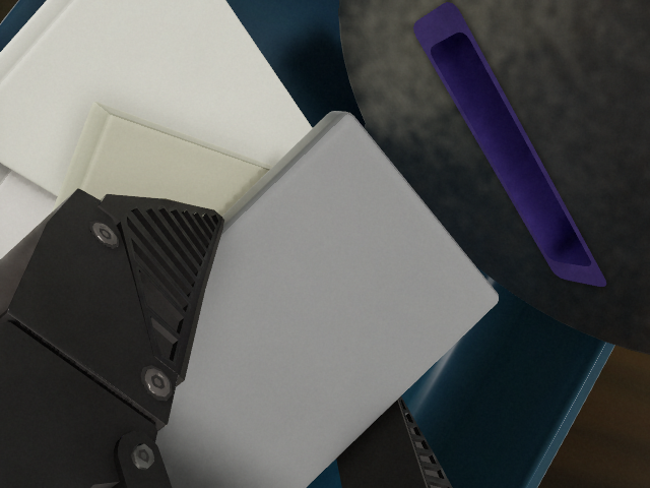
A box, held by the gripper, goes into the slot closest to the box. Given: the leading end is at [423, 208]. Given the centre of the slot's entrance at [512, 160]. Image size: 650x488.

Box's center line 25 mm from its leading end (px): [364, 265]
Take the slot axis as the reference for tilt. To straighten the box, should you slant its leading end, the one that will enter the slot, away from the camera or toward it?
away
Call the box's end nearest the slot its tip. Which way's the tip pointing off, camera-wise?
Toward the camera.
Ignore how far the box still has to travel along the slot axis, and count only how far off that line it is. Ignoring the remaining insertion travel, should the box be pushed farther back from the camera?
No.
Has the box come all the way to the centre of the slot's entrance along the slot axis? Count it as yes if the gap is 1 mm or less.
No
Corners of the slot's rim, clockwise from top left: [427, 48], [463, 28], [594, 267], [549, 260]
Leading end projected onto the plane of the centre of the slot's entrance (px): [486, 154]
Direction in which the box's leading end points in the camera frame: [0.72, -0.69, 0.00]
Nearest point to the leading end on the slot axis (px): [447, 218]
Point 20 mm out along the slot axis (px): [466, 201]
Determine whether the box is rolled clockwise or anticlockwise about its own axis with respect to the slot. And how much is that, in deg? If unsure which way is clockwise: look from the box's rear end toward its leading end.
5 degrees clockwise
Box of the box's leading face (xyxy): [333, 107, 504, 298]
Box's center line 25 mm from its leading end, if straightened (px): [363, 260]
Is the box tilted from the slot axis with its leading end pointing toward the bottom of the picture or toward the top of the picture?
Up
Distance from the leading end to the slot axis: 10.3 mm
